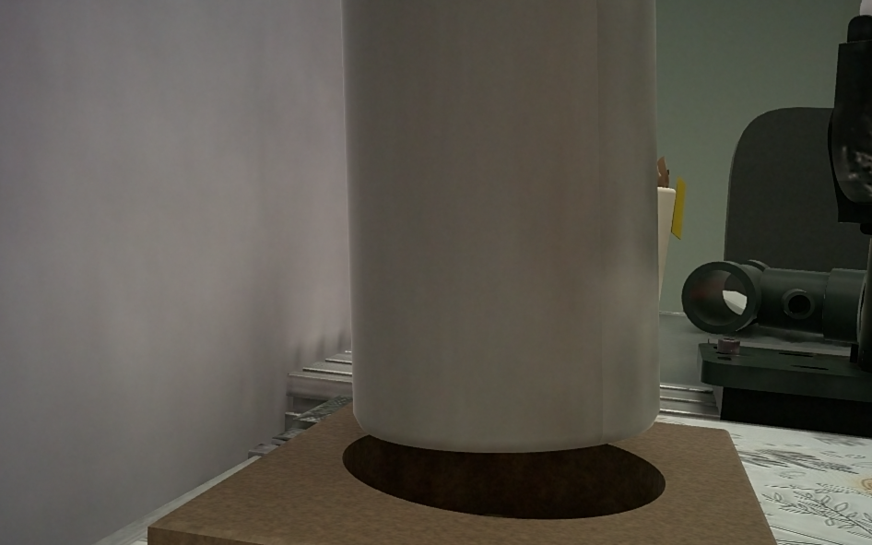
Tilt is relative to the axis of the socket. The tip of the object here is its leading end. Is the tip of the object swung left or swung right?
It's swung right.
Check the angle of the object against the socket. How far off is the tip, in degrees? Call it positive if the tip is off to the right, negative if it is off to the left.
+5°
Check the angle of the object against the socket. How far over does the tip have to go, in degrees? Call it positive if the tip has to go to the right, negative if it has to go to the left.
-5°
